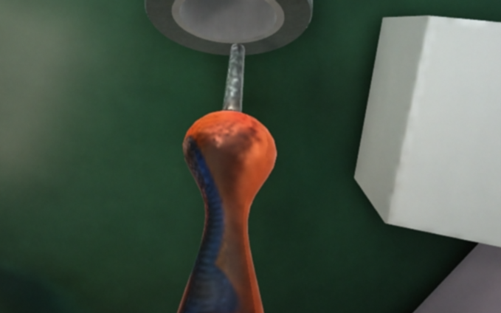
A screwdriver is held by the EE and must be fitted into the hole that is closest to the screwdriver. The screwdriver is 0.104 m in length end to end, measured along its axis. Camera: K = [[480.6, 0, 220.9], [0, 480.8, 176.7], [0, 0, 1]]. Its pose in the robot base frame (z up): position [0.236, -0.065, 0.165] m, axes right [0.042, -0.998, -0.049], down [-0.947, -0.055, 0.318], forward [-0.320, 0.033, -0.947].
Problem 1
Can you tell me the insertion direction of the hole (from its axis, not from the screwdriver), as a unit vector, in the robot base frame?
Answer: [0.85, 0.00, -0.52]
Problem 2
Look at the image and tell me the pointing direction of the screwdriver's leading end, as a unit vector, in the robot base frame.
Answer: [0.86, -0.01, -0.51]
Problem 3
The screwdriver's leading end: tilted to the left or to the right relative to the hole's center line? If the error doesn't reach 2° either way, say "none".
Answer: none
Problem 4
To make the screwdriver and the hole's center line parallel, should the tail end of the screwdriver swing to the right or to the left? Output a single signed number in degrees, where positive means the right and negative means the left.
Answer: 0
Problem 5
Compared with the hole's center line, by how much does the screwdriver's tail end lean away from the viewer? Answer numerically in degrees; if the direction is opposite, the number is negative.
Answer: 1
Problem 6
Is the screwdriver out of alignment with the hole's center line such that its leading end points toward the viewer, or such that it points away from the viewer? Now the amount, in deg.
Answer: Toward, 1°
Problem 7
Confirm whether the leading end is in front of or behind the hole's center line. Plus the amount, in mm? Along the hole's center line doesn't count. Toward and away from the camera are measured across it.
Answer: Behind, 2 mm
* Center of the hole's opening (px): (227, 16)
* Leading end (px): (237, 46)
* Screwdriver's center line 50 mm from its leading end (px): (222, 270)
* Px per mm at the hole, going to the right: 4.4
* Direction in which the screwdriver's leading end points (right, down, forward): [0.07, -0.98, 0.21]
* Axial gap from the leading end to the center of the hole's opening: 6 mm
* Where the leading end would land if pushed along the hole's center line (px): (239, 21)
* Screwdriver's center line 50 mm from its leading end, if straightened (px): (224, 270)
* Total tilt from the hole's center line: 1°
